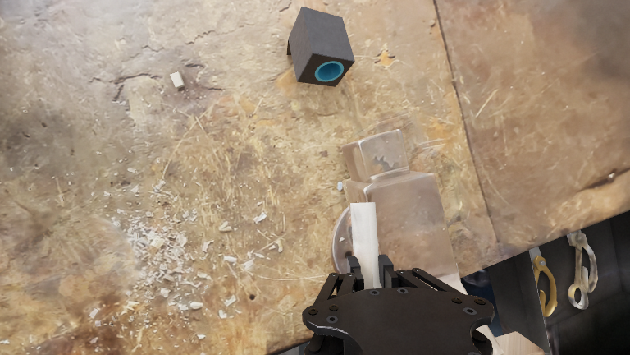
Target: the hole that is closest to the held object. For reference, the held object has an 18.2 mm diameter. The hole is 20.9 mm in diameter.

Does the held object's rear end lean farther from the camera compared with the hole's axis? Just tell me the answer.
Yes
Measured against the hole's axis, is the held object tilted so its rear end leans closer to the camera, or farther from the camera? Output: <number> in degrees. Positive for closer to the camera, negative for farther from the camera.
-12
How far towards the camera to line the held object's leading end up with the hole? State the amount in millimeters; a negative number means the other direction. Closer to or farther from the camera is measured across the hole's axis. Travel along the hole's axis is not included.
0.0
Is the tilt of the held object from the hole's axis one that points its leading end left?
No
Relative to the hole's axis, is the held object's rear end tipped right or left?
Left
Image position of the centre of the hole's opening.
(329, 71)
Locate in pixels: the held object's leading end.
(362, 202)
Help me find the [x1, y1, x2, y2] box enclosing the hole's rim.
[317, 63, 341, 79]
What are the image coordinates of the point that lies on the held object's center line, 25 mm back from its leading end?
(364, 236)
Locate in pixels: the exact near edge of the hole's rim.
(327, 63)
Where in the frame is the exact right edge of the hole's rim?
(340, 68)
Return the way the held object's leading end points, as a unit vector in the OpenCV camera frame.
[-0.05, -1.00, 0.06]
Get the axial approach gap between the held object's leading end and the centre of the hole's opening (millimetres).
118.8
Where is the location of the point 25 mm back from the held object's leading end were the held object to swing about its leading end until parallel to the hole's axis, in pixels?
(371, 235)
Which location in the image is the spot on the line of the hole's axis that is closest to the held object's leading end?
(362, 202)
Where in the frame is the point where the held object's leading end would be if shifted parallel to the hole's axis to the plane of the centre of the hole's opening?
(329, 71)
